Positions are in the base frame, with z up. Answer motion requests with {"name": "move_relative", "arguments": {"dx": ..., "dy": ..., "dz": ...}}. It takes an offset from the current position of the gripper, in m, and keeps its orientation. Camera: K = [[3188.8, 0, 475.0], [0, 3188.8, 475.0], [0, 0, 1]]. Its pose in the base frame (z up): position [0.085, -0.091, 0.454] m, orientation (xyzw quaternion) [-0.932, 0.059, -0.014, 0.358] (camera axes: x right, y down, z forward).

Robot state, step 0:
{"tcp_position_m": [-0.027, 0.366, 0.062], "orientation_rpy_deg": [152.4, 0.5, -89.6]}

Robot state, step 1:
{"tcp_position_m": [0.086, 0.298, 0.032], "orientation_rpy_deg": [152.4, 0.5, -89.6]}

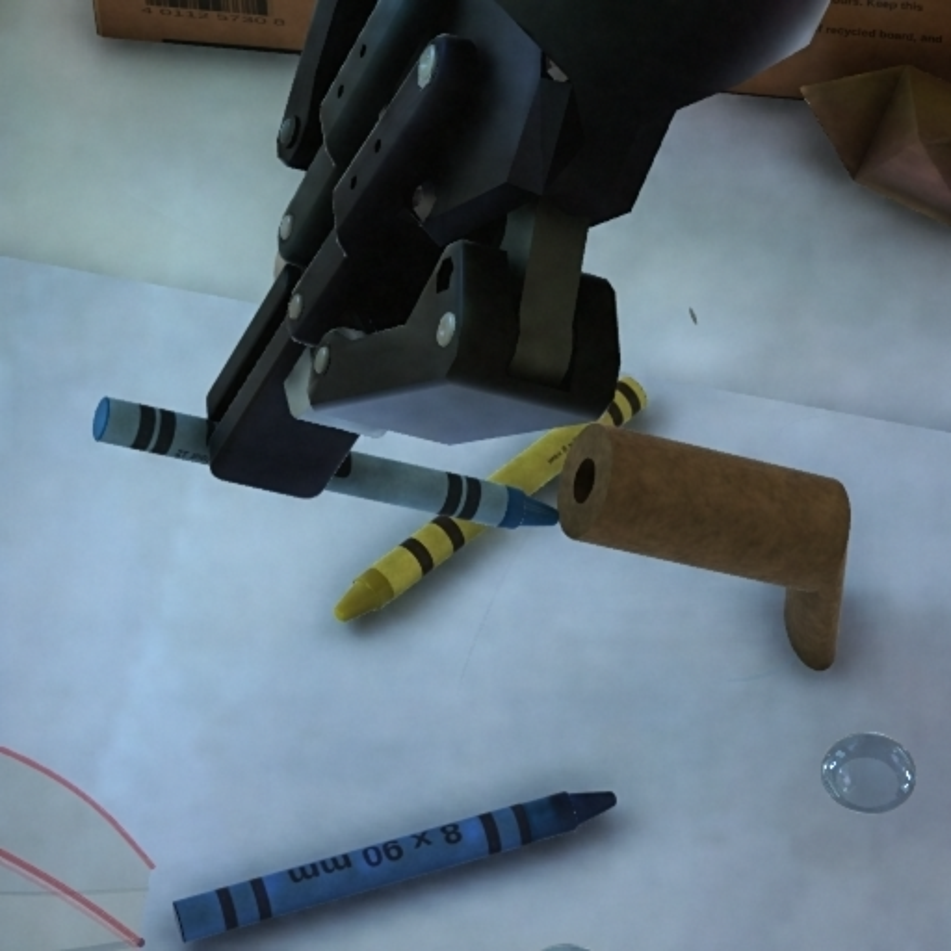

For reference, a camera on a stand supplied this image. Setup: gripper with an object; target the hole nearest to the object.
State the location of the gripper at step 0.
[-0.027, 0.366, 0.062]
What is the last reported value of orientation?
[152.4, 0.5, -89.6]
